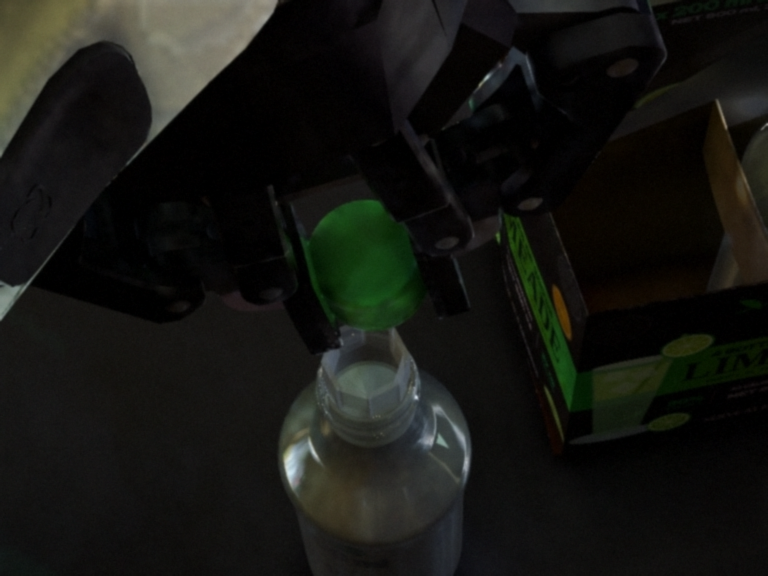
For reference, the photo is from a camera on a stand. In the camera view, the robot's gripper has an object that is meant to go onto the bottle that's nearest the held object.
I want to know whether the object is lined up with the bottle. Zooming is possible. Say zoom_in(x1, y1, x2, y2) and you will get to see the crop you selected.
zoom_in(250, 150, 540, 440)
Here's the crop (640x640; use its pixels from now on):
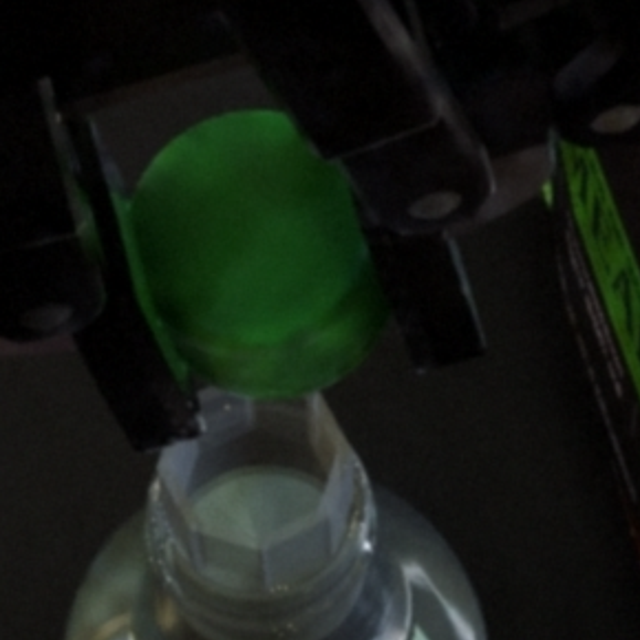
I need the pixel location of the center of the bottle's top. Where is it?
(254, 459)
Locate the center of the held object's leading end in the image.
(276, 286)
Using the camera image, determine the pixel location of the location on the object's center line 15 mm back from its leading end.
(252, 232)
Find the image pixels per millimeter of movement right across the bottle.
9.6
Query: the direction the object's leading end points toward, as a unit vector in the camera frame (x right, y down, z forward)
[0.16, 0.35, 0.92]
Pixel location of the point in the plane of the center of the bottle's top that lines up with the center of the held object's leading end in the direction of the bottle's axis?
(280, 336)
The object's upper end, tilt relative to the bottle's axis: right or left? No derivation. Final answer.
Left
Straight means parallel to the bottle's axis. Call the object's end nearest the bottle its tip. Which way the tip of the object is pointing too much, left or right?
It points too much to the right.
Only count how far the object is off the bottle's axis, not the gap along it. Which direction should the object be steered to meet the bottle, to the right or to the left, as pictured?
It should be steered to the left.
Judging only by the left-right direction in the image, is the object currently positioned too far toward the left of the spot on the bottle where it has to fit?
No
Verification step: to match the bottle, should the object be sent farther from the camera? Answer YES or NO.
NO
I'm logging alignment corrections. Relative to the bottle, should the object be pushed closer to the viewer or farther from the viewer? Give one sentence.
It should be pushed closer to the viewer.
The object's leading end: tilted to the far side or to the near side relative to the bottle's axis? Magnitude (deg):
Far side, 1 degree
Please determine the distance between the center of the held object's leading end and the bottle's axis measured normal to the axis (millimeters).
14 mm
